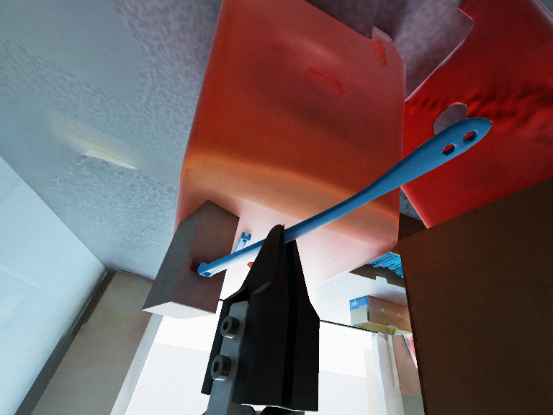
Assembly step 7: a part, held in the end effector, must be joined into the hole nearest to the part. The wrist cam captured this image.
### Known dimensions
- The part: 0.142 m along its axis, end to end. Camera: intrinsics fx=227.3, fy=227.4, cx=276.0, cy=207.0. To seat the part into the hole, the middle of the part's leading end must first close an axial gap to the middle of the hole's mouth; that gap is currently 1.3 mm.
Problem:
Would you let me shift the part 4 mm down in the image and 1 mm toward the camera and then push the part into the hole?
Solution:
No. That move goes the wrong way. Swing the part's back end 3.0 degrees down in the image and 6.4 degrees toward the camera, pivoting on its leading end. Move the part 4 mm up in the image and 1 mm toward the camera. Then push it straight in.
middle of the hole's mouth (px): [198, 265]
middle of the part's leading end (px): [203, 271]
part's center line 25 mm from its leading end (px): [227, 258]
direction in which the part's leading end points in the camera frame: [-0.72, 0.44, 0.54]
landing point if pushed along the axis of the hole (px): [202, 271]
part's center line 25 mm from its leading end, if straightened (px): [224, 262]
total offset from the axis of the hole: 4 mm
